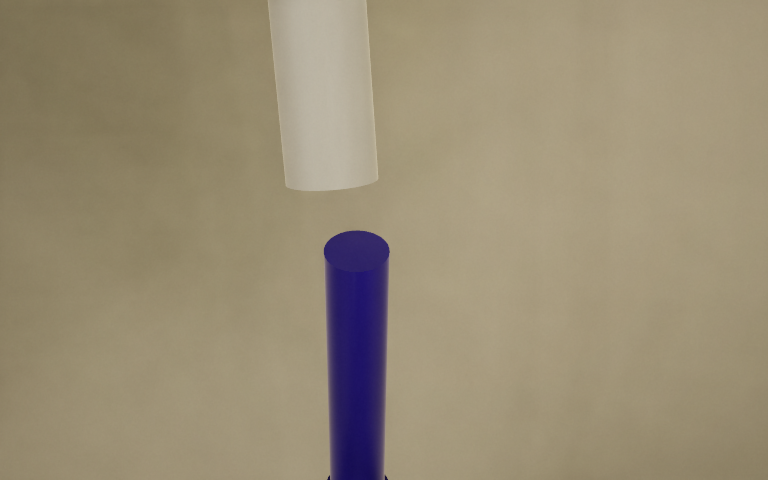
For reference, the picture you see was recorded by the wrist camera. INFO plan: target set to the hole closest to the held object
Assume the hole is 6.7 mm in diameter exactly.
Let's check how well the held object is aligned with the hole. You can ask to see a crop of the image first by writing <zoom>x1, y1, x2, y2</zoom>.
<zoom>110, 60, 530, 480</zoom>
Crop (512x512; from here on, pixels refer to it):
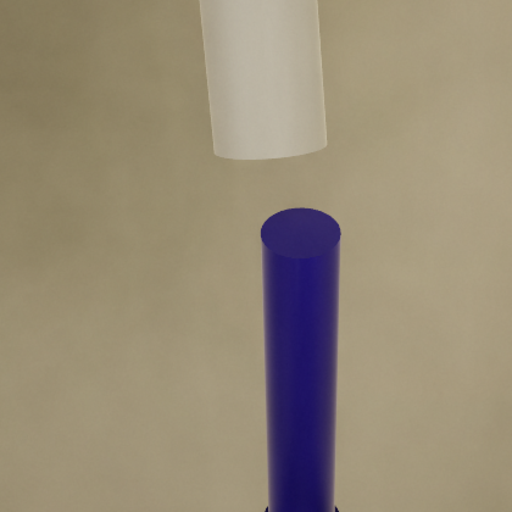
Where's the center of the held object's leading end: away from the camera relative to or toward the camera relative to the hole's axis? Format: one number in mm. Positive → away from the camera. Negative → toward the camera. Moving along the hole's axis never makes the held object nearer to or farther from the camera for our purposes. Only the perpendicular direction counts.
0.1
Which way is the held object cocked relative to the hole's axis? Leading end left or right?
Right
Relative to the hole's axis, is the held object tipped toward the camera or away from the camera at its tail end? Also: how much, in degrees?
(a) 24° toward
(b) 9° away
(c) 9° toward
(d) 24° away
d
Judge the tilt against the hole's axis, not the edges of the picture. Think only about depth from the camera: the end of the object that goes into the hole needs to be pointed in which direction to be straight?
Away from the camera
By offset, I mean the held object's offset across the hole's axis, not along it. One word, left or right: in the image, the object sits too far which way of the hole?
right
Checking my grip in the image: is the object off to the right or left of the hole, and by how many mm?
Right, 1.7 mm
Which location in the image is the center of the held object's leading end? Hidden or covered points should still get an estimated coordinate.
(300, 232)
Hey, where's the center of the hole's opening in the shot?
(270, 148)
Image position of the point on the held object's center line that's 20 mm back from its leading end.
(301, 410)
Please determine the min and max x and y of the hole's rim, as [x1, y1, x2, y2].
[224, 139, 317, 157]
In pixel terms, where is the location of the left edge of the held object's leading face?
(260, 233)
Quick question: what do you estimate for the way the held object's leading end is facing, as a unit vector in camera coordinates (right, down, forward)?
[0.02, -0.78, -0.62]
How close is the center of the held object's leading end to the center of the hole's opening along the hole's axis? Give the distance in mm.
6.5 mm
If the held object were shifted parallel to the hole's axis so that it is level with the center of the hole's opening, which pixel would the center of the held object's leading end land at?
(294, 145)
